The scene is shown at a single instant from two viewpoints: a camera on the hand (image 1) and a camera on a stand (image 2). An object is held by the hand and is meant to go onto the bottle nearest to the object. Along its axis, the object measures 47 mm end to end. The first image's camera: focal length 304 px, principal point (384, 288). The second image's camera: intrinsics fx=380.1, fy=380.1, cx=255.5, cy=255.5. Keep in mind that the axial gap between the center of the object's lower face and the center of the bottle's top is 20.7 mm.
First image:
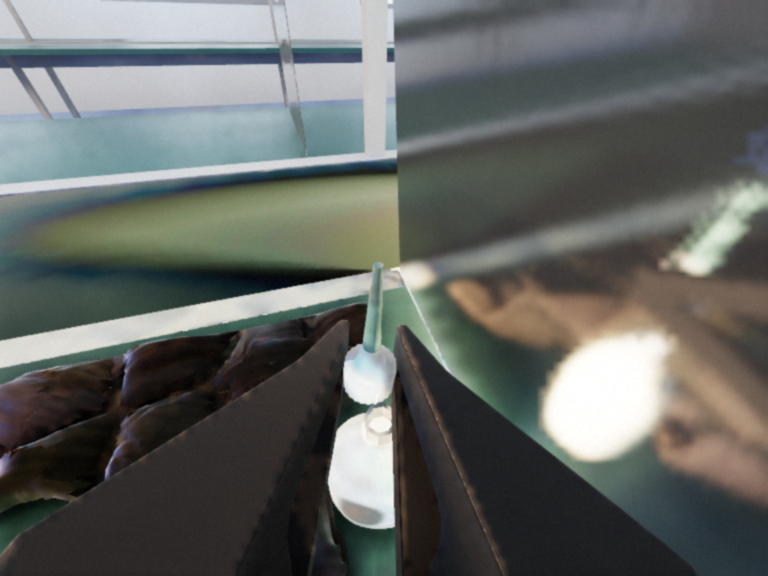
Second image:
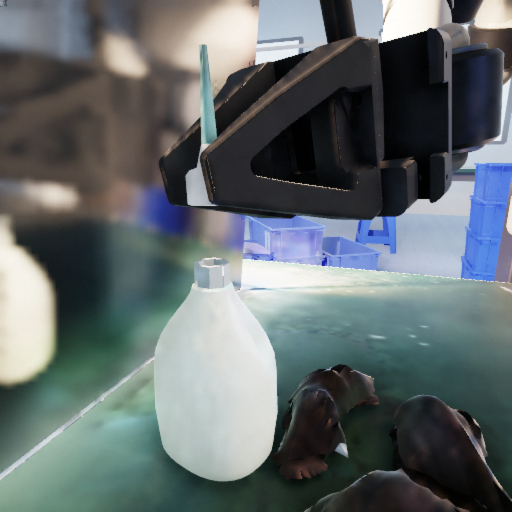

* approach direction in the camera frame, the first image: [-0.02, 0.75, 0.66]
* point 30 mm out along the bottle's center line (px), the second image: (209, 173)
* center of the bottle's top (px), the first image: (380, 419)
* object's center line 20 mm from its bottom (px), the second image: (209, 139)

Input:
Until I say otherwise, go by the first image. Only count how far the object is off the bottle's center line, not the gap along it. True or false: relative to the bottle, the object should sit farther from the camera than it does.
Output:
False
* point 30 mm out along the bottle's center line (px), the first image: (381, 371)
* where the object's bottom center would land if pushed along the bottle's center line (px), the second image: (215, 265)
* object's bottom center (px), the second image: (213, 204)

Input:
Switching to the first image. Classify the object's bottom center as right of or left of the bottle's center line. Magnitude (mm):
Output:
3.9 mm left

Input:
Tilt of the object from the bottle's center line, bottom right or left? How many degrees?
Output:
4° left
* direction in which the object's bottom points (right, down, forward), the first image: [-0.08, 0.74, 0.67]
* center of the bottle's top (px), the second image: (211, 262)
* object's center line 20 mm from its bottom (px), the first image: (371, 341)
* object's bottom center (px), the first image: (368, 380)
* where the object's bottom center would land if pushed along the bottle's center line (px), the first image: (369, 412)

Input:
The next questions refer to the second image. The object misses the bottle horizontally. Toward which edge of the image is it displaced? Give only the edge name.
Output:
right

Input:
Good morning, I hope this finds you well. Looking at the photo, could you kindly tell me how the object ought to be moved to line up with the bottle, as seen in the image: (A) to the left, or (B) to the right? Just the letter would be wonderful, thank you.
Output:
A
